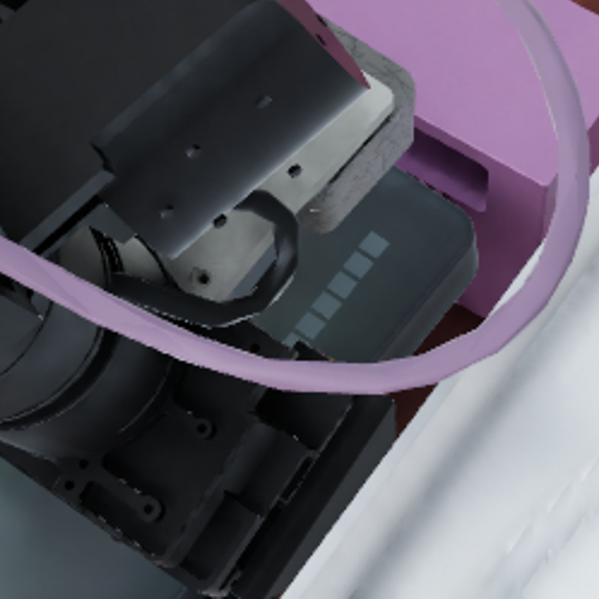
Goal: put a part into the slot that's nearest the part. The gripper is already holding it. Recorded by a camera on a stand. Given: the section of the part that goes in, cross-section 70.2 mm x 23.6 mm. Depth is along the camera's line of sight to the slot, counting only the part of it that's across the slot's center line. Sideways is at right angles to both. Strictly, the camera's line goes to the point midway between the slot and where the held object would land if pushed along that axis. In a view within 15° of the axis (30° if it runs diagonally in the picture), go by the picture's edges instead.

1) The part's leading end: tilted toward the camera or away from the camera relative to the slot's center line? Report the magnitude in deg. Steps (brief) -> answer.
If it were straight, the part would be seen about 63° from end-on
It's seen about 72° from end-on
Its tail end leans 72 - 63 = 9° away from the camera, so its leading end points toward the camera
Answer: Toward, 9°

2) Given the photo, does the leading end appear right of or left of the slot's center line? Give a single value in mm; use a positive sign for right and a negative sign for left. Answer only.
9.4

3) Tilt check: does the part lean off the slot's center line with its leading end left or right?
Right
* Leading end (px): [385, 172]
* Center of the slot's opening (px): [374, 129]
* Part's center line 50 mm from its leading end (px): [269, 311]
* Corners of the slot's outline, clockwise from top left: [264, 43], [489, 168], [485, 215], [264, 91]
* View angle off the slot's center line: 63°
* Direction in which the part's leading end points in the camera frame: [0.59, -0.71, 0.39]
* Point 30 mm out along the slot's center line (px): [313, 210]
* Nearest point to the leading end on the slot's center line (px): [360, 148]
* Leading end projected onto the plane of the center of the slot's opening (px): [400, 153]
